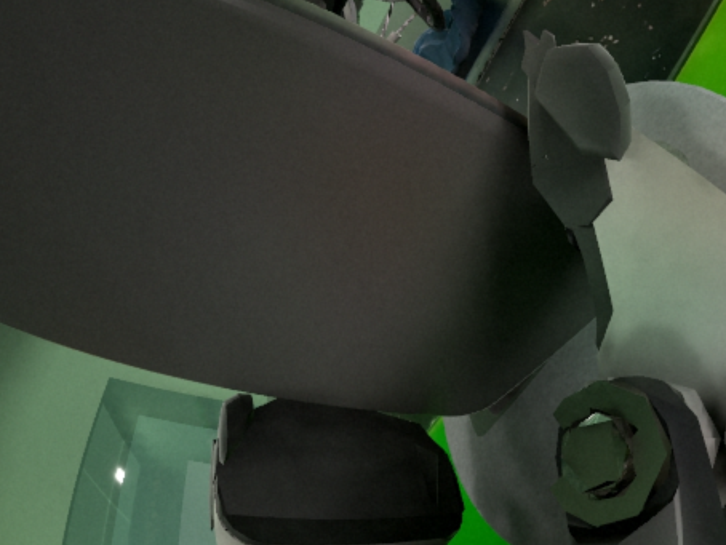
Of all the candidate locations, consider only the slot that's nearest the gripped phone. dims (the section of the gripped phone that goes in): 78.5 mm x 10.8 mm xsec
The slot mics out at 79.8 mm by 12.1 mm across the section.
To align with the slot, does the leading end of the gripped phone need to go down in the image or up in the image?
up
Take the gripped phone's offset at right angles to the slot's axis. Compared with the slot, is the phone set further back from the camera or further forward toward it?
Further forward
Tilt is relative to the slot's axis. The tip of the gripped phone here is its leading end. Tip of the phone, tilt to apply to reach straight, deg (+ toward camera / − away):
6°
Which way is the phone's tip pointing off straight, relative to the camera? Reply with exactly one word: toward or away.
away
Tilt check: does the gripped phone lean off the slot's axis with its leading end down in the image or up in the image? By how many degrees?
up, 1°
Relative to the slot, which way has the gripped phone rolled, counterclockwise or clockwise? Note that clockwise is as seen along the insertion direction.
clockwise
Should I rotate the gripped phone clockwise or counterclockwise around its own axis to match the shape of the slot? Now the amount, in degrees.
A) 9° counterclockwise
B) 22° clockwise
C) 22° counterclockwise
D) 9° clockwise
A
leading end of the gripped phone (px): (561, 329)
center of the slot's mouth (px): (562, 308)
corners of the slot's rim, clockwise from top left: (638, 171), (667, 193), (493, 419), (481, 389)
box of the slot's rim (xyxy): [481, 171, 667, 419]
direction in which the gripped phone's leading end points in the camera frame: [0.79, 0.27, 0.56]
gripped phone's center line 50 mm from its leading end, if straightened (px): (372, 279)
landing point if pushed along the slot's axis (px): (566, 331)
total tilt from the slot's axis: 6°
